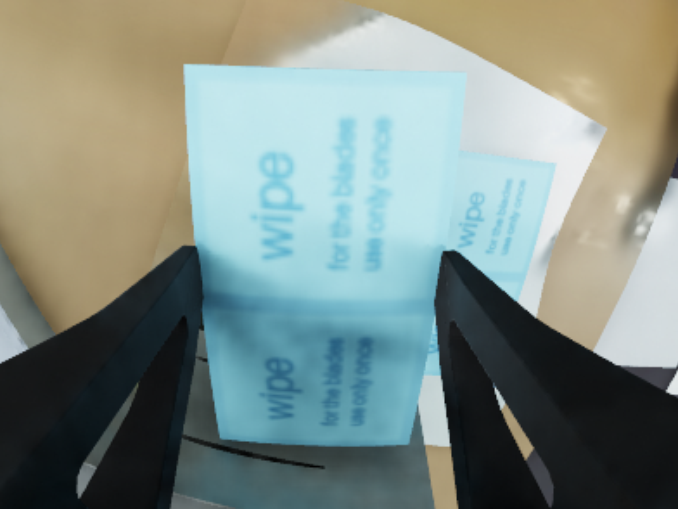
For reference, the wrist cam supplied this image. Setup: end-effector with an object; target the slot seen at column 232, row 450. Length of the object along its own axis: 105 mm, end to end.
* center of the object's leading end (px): [314, 444]
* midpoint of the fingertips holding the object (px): [319, 273]
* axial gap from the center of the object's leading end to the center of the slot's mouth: 8 mm
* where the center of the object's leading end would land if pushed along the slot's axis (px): [306, 458]
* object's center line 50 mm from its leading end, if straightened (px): [380, 324]
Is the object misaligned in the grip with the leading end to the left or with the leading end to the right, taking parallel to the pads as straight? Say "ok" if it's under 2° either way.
ok
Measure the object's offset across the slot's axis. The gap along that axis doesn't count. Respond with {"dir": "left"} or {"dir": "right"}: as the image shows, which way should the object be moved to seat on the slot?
{"dir": "left"}
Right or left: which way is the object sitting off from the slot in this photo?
right
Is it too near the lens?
No
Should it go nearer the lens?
Yes
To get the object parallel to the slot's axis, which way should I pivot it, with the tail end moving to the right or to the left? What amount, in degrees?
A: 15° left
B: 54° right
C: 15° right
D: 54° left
C
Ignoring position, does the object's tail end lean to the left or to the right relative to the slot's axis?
left
